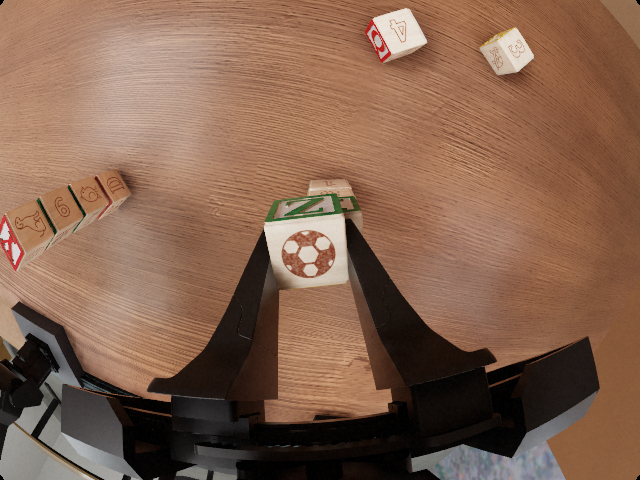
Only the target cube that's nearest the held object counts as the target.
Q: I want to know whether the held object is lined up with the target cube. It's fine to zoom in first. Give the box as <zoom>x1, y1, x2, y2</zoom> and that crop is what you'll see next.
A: <zoom>190, 140, 380, 330</zoom>
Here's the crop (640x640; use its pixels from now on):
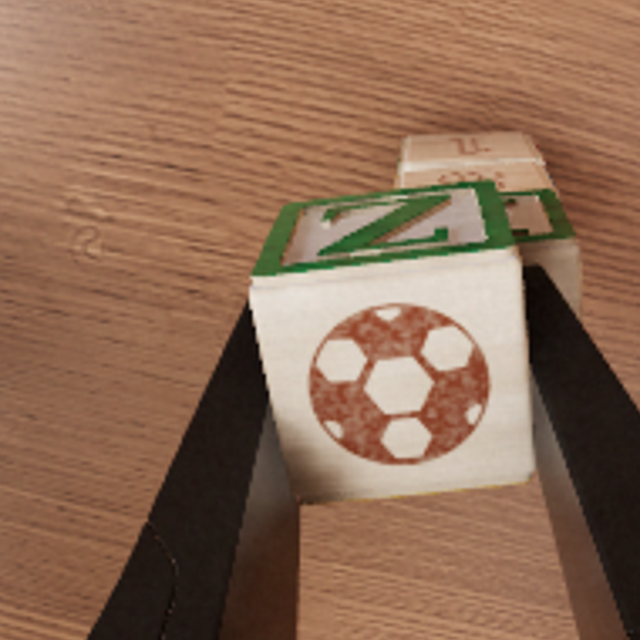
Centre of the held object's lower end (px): (401, 290)
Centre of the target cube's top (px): (484, 343)
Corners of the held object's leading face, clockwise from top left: (280, 203), (496, 177), (514, 372), (315, 394)
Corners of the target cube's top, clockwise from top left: (370, 255), (582, 236), (587, 423), (394, 441)
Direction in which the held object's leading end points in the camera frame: [-0.02, -0.41, 0.91]
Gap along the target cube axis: 1 mm
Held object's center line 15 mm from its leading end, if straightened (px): (399, 332)
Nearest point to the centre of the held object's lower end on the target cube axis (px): (484, 345)
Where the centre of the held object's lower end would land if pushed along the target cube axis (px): (401, 288)
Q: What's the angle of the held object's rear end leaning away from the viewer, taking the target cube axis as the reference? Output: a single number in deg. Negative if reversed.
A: 1
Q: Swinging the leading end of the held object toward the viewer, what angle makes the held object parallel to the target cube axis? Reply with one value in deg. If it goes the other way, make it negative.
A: -1
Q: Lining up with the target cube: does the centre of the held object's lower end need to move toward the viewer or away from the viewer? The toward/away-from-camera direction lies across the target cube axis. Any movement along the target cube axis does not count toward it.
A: Away
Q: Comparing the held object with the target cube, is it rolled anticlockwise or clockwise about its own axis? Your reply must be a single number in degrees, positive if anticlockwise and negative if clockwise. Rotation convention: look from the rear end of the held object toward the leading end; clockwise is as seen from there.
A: 1
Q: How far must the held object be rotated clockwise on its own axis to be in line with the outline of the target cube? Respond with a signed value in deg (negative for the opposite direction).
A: 1
